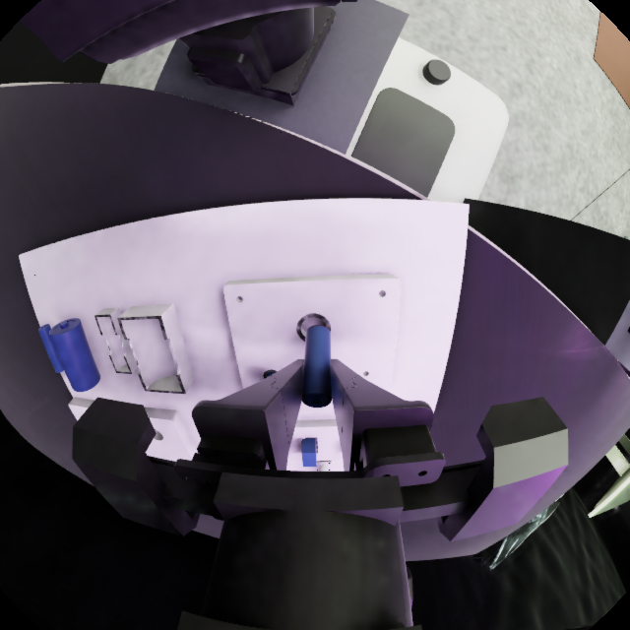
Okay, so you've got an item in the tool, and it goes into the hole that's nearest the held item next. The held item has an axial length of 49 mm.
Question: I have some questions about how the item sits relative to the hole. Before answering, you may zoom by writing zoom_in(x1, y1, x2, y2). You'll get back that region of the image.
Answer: zoom_in(250, 300, 370, 420)
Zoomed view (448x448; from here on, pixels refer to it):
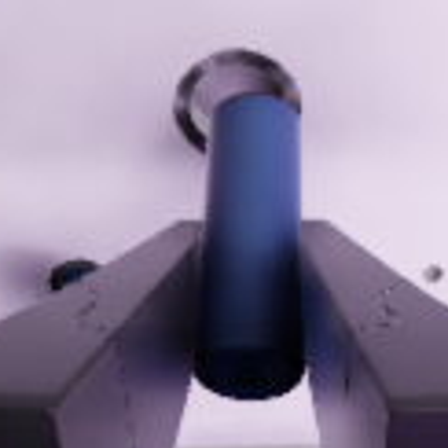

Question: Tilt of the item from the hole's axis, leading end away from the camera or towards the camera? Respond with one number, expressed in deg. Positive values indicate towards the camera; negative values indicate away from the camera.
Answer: 18.1

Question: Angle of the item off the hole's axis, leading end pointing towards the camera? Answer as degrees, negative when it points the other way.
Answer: 18.1

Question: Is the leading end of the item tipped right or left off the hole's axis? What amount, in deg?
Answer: right, 1.3°

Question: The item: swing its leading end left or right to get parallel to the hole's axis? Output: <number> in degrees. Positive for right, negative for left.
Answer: -1.3

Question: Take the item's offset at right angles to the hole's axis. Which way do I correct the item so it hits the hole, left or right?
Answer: left

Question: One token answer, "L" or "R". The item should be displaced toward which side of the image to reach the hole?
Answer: L
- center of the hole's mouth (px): [237, 107]
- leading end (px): [255, 121]
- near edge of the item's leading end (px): [255, 89]
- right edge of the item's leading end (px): [301, 122]
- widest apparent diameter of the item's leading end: 92 px
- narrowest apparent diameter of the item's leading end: 62 px
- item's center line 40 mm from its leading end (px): [250, 323]
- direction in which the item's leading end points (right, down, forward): [0.03, -0.69, 0.72]
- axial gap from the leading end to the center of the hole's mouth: 5.8 mm
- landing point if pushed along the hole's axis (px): [254, 105]
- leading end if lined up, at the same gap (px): [236, 123]
